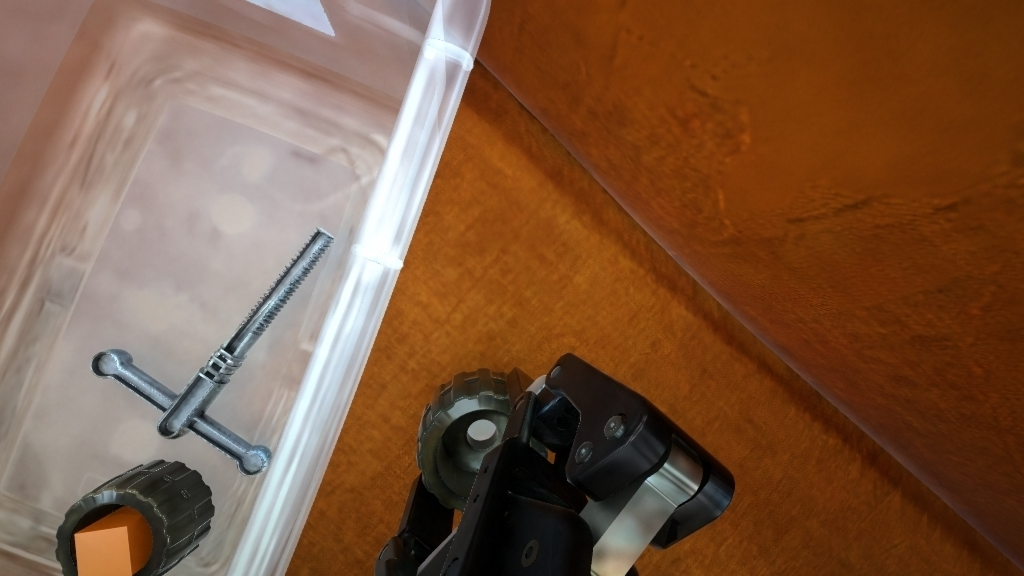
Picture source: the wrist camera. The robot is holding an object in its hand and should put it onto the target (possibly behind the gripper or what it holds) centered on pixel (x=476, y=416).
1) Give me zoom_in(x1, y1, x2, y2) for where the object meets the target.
zoom_in(390, 320, 590, 520)
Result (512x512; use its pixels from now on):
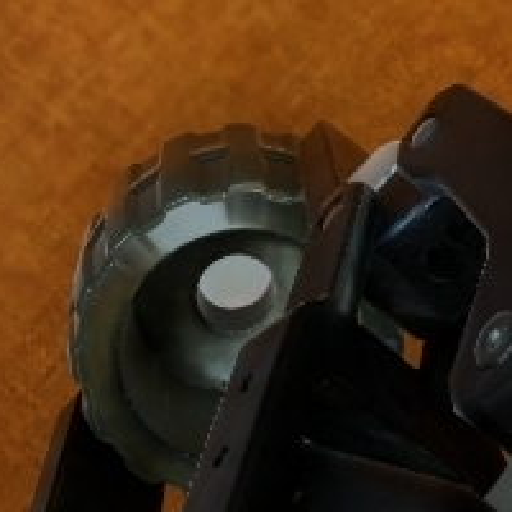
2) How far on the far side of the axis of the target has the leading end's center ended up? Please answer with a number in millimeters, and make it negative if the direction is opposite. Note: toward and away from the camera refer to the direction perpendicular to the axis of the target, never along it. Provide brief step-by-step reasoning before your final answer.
Leading end at (234, 270), target at (220, 248)
Gap along the axis ≈ 5.5 mm
Pushed straight on, it lands at (236, 260)
Its miss has a component of 9.1 px farther from the camera
Scale that way ≈ 4.86 px/mm
Offset = 9.1 / 4.86 = 1.9 mm
Final answer: +1.9
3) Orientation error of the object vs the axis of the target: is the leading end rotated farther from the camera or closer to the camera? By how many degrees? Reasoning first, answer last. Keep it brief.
Leading end at (234, 270)
20 mm back along its center line: (238, 319)
If it were straight, that would be at (226, 311)
The difference has a component of 6.7 px farther from the camera
At about 5.56 px/mm, that's 6.7 / 5.56 = 1.2 mm
Its rear end leans asin(1.2 / 20) = 3° that way, so its leading end points closer to the camera
Final answer: 3° closer
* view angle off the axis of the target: 19°
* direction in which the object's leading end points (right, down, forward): [-0.12, -0.09, 0.99]
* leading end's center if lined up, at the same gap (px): (218, 257)
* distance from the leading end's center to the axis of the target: 4.1 mm
